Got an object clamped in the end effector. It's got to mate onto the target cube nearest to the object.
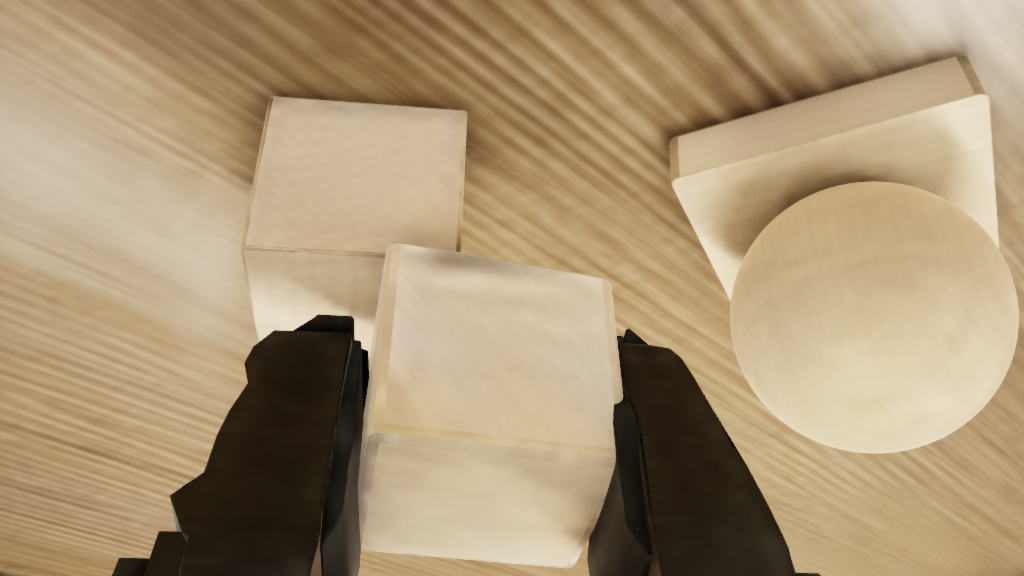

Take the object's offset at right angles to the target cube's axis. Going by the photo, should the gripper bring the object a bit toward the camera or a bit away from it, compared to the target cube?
A bit away from the camera, 7.3 mm.

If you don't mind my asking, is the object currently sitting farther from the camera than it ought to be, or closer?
closer

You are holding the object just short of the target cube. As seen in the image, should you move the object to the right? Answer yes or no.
No

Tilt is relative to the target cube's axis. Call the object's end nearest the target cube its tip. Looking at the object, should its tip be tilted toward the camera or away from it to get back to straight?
toward

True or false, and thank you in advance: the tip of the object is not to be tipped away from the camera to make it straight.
True

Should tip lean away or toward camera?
toward

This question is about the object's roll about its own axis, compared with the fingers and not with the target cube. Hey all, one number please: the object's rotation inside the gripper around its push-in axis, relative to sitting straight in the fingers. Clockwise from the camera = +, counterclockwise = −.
9°

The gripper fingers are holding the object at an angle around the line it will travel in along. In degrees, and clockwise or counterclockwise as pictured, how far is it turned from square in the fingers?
9 degrees, clockwise

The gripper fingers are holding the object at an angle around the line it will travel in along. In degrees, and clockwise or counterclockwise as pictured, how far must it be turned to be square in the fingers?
9 degrees, counterclockwise

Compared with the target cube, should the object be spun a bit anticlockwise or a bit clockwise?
anticlockwise
